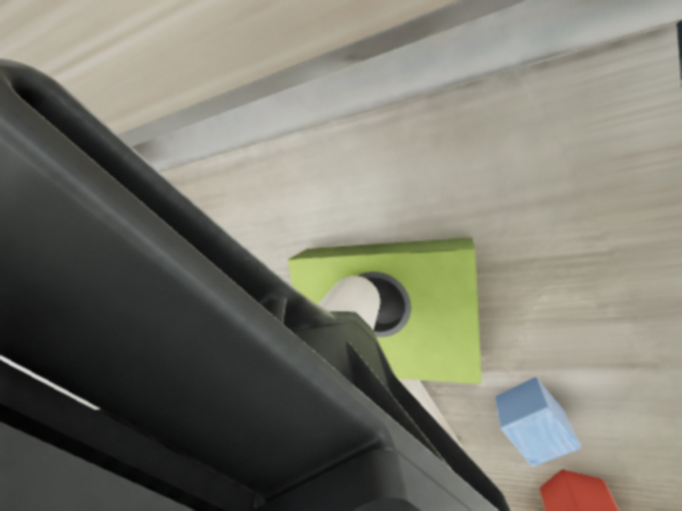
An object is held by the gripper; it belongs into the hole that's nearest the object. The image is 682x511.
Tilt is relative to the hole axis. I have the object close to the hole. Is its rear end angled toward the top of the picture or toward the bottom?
Top
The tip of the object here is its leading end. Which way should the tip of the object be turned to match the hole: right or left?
Right
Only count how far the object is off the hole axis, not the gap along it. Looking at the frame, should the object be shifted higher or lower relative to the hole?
Lower
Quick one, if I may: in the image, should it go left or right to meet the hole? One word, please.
right
